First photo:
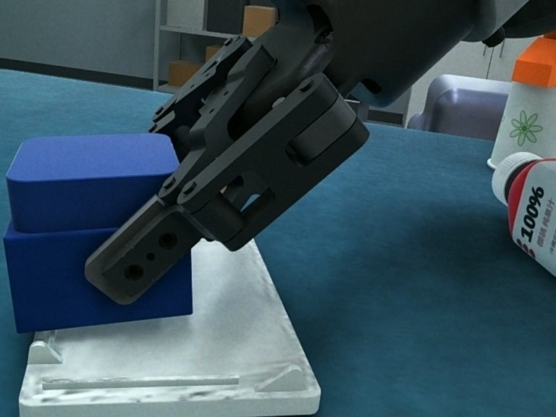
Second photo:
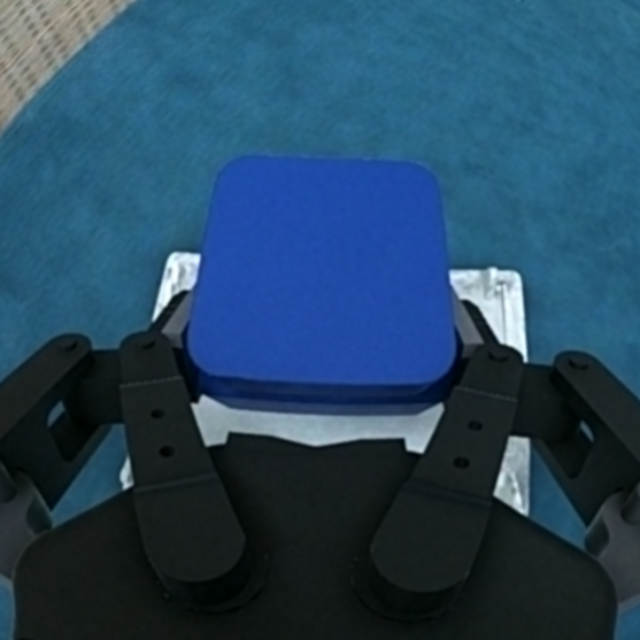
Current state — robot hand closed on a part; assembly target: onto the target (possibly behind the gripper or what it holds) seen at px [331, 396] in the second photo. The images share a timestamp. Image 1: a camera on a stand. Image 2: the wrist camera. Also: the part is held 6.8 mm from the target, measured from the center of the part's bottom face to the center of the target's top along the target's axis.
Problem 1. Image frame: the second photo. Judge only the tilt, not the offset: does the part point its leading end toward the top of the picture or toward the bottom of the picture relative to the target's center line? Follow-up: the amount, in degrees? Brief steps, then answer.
Leading end at (325, 325)
50 mm back along its center line: (324, 269)
If it were straight, that would be at (320, 283)
The difference has a component of 14.3 px toward the top of the picture
At about 3.82 px/mm, that's 14.3 / 3.82 = 3.7 mm
Its back end leans asin(3.7 / 50) = 4° that way, so its leading end points toward the bottom of the picture
=> down, 4°

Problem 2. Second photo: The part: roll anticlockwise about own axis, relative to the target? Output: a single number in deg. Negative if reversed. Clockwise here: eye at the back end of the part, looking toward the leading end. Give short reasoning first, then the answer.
Across its leading end, its midline runs from (236, 320) to (415, 327)
Matched to the target, that would run from (236, 317) to (415, 330)
So it's rolled about 2° anticlockwise
=> 2

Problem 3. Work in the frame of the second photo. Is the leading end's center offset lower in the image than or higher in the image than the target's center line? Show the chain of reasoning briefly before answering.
Leading end at (325, 325), target at (331, 396)
Gap along the axis ≈ 6.8 mm
Pushed straight on, it lands at (325, 329)
Its miss has a component of 66.9 px toward the top of the picture
Scale that way ≈ 2.7 px/mm
Offset = 66.9 / 2.7 = 24.8 mm
=> higher

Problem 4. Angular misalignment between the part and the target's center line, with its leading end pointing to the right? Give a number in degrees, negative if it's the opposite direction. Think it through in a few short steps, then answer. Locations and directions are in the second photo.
Leading end at (325, 325)
50 mm back along its center line: (324, 269)
If it were straight, that would be at (320, 283)
The difference has a component of 2.7 px to the right
At about 4.06 px/mm, that's 2.7 / 4.06 = 0.7 mm
Its back end leans asin(0.7 / 50) = 1° that way, so its leading end points to the left
=> -1

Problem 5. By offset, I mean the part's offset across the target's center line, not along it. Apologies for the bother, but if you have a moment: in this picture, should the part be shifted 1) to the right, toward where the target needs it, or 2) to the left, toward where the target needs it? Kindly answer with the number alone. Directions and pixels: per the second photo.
1

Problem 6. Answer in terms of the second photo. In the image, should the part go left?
No
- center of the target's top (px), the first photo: (166, 293)
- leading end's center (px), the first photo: (108, 284)
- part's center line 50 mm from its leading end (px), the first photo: (98, 171)
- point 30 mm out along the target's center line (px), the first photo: (168, 231)
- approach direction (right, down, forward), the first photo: [-0.11, 0.93, 0.35]
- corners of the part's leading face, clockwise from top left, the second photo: (246, 241), (411, 247), (419, 415), (227, 408)
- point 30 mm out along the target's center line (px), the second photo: (330, 391)
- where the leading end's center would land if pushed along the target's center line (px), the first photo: (107, 298)
